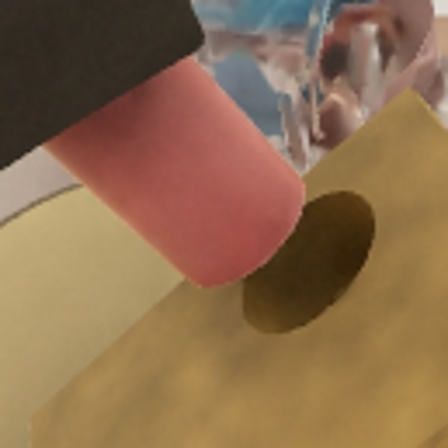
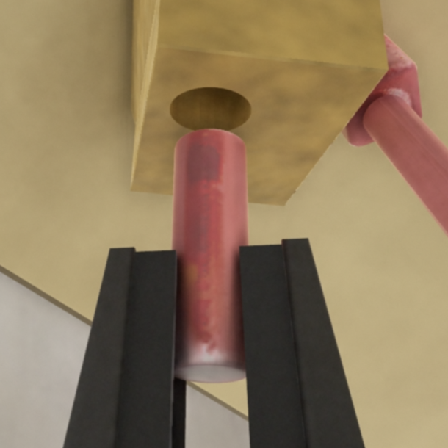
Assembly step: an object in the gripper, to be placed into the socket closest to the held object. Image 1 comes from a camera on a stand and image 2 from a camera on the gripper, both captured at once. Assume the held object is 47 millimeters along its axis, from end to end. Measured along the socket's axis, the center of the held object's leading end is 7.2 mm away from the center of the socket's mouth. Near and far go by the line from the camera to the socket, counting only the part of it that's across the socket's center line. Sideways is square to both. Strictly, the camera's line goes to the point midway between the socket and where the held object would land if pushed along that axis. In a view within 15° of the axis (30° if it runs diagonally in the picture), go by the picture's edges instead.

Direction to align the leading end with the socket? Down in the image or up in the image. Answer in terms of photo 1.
Up
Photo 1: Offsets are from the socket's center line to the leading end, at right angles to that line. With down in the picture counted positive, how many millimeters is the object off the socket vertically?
1.7 mm
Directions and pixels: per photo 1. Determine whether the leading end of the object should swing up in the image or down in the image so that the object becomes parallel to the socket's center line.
Up
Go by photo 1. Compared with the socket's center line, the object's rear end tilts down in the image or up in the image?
Up
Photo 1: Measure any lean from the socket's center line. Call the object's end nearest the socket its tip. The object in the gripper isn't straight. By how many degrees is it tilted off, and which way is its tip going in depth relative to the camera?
2°, tip away from the camera
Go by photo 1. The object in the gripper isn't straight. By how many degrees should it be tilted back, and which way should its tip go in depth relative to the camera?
2°, tip toward the camera
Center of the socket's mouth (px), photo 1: (305, 260)
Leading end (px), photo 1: (250, 233)
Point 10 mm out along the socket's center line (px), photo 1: (242, 204)
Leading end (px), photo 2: (210, 144)
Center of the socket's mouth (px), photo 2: (210, 111)
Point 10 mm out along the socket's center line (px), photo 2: (209, 152)
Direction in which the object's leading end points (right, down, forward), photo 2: [0.04, -0.86, 0.51]
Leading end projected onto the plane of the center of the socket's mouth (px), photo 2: (210, 115)
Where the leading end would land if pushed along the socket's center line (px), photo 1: (295, 272)
